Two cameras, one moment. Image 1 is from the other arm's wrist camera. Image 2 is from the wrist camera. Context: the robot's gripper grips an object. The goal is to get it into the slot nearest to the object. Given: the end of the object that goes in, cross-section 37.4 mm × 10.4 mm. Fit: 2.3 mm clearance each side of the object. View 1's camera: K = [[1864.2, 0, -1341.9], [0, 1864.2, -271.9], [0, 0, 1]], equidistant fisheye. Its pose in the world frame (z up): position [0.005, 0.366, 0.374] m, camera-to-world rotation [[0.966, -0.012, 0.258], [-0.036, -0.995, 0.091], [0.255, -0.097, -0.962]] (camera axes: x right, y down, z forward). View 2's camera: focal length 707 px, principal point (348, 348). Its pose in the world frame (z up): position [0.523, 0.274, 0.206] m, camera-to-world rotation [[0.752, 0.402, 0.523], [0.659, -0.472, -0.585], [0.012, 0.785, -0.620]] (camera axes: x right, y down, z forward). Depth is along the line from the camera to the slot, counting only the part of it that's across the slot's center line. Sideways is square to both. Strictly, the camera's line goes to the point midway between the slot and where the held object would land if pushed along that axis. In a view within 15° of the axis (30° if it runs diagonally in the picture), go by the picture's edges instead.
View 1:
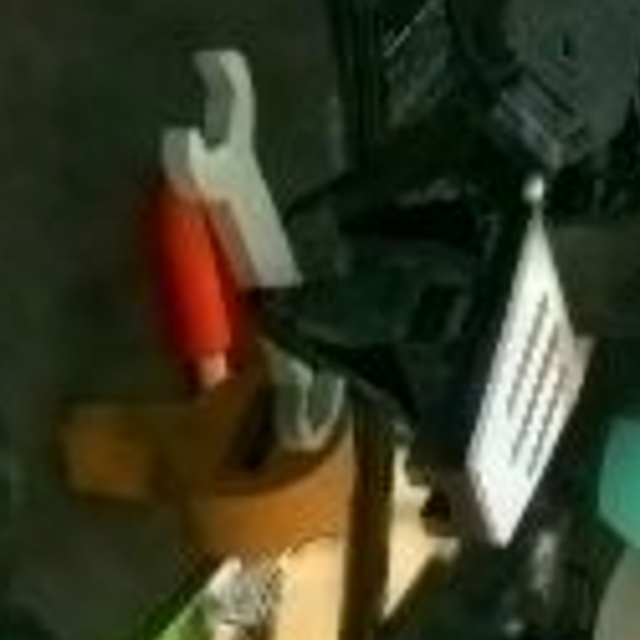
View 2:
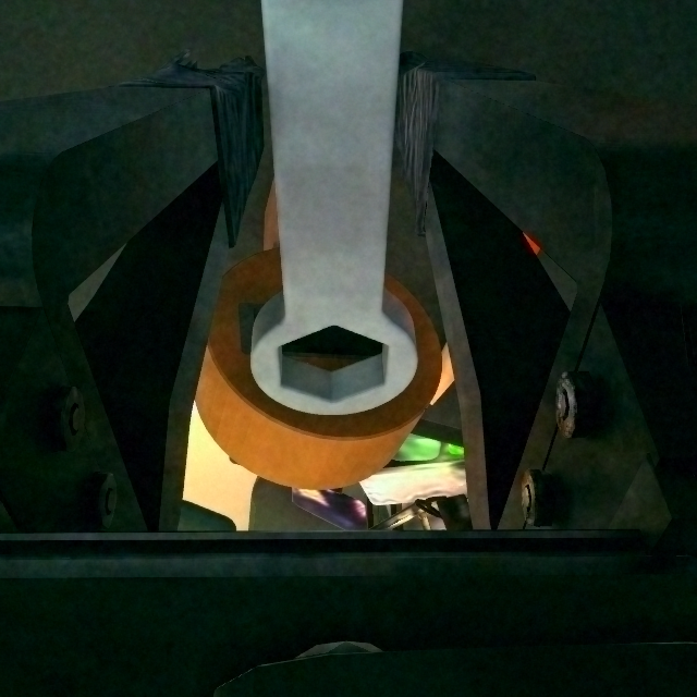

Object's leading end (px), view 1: (322, 422)
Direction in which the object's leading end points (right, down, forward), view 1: [0.67, 0.74, 0.07]
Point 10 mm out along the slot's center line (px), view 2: (337, 310)

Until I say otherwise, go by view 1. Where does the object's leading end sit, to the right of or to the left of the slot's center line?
Right

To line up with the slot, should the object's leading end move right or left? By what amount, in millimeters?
23.5 mm left
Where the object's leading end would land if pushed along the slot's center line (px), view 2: (327, 414)
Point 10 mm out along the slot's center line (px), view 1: (255, 405)

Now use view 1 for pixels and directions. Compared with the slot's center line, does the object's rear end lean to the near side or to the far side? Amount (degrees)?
13° to the near side

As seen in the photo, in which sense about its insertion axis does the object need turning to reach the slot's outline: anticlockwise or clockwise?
anticlockwise

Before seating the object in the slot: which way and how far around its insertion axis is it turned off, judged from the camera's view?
clockwise 7°
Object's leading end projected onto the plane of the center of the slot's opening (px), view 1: (323, 439)

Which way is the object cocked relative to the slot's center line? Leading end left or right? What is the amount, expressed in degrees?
10° right

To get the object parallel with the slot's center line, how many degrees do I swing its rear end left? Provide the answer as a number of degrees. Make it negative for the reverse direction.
-10
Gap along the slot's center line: 7.1 mm
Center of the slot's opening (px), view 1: (258, 428)
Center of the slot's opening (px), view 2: (328, 332)
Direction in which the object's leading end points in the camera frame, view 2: [0.00, 0.64, 0.76]
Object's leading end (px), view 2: (335, 399)
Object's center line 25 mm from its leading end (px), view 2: (334, 333)
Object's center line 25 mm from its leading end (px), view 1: (306, 379)

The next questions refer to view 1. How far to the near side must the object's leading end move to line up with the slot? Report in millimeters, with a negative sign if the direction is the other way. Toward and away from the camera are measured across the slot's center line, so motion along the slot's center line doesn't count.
-14.2

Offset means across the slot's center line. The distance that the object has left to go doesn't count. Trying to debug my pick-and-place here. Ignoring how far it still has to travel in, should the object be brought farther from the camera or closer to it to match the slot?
Farther
